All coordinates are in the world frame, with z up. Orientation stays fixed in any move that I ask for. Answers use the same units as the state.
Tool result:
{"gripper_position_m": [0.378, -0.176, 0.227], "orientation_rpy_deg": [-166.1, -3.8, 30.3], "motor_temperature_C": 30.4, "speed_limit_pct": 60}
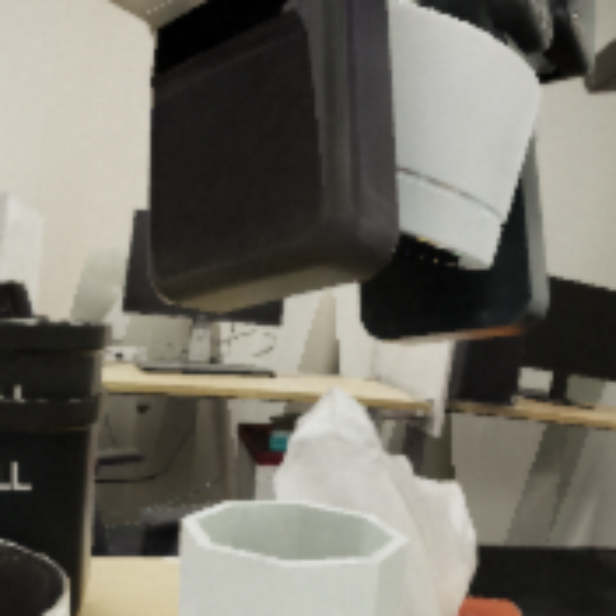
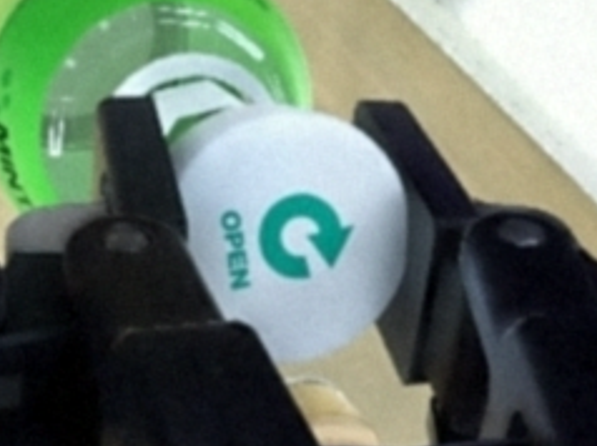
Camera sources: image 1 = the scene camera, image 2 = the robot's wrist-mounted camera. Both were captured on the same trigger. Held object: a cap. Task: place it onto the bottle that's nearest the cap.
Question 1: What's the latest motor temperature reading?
30.4 C

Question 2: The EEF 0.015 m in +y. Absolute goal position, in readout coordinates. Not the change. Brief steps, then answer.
Now at [0.378, -0.176, 0.227]
Move by [0.000, 0.015, 0.000]
x: 0.378 + 0.000 = 0.378
y: -0.176 + 0.015 = -0.161
z: 0.227 + 0.000 = 0.227
Answer: [0.378, -0.161, 0.227]
